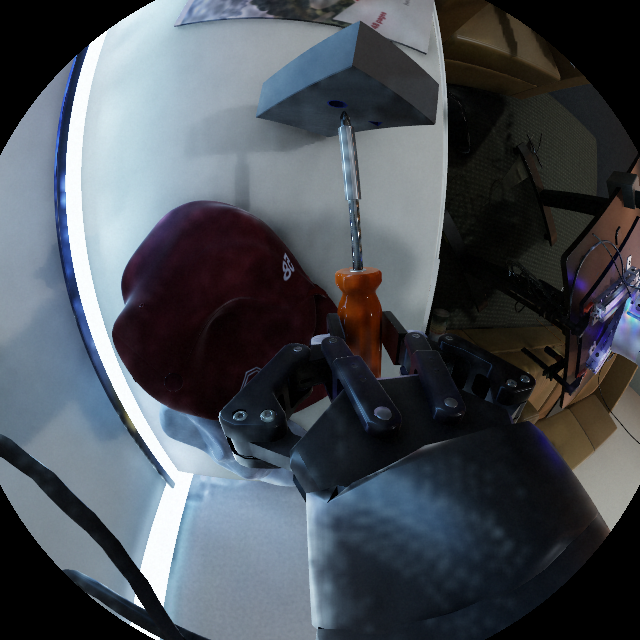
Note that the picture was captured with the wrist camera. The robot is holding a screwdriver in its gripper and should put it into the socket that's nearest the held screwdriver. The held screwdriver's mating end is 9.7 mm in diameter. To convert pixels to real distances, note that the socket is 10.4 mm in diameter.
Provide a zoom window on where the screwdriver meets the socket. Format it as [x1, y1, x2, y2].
[300, 80, 400, 180]
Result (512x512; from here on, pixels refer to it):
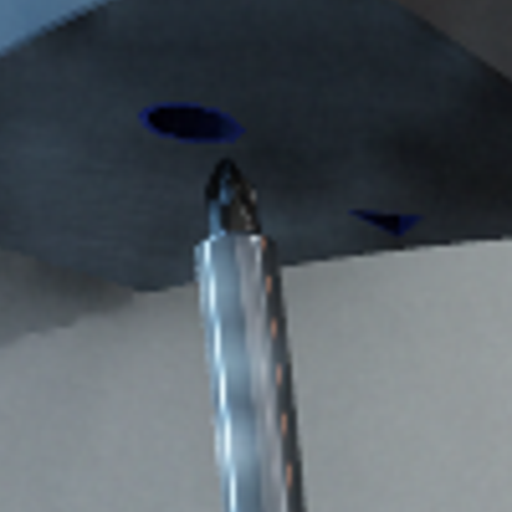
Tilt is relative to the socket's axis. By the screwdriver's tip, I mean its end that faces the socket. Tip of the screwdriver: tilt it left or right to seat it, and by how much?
Right by 14°
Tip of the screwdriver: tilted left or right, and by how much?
Left by 14°
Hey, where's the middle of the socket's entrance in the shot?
[191, 123]
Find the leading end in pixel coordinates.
[225, 159]
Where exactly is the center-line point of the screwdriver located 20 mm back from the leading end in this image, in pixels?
[242, 300]
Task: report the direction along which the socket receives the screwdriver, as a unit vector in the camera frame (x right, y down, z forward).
[0.15, -0.89, -0.42]
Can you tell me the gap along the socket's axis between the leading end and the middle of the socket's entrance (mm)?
4 mm
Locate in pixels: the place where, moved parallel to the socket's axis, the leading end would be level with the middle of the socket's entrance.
[229, 134]
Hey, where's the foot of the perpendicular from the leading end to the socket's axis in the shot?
[186, 149]
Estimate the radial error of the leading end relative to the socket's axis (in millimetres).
5 mm
